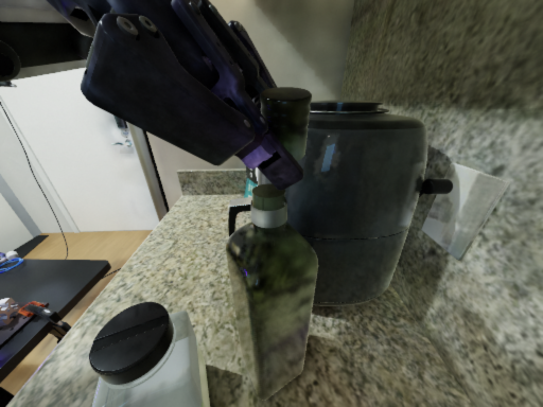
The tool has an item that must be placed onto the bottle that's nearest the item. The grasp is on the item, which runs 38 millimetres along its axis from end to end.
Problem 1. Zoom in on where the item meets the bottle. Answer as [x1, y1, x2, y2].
[180, 60, 350, 230]
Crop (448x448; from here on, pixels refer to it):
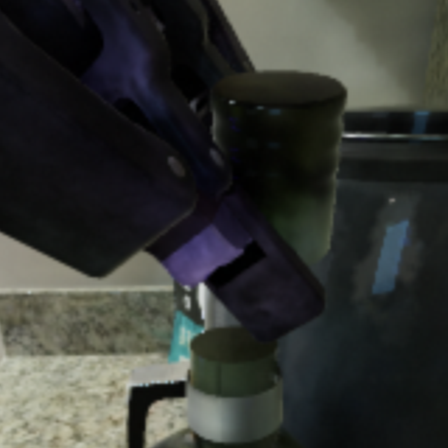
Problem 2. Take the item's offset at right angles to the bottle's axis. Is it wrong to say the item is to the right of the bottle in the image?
No
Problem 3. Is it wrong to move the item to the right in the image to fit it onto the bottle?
Yes
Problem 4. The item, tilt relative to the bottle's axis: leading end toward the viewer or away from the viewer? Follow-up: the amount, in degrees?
14° away
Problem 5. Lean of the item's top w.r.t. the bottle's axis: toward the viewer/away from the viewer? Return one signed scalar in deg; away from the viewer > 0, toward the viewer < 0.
-14
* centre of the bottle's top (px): [233, 343]
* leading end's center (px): [273, 241]
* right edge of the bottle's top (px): [278, 343]
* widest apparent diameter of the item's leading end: 112 px
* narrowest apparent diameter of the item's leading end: 54 px
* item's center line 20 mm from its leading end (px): [275, 167]
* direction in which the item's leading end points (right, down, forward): [0.01, 0.74, 0.67]
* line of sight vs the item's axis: 62°
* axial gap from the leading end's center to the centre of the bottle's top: 31.5 mm
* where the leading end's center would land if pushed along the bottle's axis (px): [270, 346]
